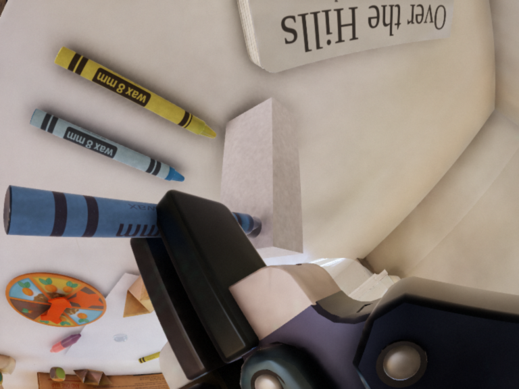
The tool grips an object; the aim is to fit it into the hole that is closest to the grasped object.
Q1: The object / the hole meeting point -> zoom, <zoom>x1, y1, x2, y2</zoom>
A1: <zoom>220, 180, 320, 280</zoom>
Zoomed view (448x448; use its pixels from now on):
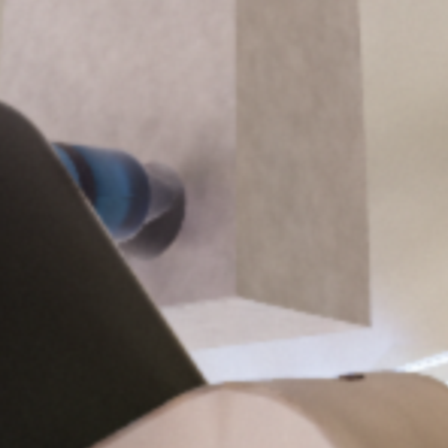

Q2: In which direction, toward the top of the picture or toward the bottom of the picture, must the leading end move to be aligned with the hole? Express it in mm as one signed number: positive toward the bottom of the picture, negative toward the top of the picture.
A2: 1.7

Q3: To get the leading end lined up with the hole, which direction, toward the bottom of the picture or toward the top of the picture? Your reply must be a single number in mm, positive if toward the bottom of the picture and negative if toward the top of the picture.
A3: 1.7

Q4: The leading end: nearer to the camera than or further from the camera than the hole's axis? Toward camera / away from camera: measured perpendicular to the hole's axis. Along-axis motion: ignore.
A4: nearer

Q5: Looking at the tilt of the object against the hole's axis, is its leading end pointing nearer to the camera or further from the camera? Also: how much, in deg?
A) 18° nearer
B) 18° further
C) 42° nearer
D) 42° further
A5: B

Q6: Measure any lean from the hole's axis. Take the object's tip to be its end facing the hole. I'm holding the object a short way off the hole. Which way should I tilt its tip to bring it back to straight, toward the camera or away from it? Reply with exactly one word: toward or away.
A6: toward

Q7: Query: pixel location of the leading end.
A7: [163, 196]

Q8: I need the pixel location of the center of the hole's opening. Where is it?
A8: [147, 211]

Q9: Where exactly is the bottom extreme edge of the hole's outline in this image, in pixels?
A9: [132, 259]

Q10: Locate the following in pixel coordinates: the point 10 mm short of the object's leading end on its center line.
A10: [106, 195]

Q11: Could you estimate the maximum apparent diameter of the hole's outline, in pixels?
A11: 102 px

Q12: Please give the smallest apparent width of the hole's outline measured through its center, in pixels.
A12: 72 px

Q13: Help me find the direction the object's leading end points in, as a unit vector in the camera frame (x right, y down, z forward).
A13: [0.45, 0.11, 0.88]

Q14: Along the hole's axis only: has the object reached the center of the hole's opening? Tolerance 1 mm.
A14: yes

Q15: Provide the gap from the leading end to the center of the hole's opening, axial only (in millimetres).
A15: 0.2 mm

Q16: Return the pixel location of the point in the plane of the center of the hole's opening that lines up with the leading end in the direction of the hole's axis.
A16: [165, 197]
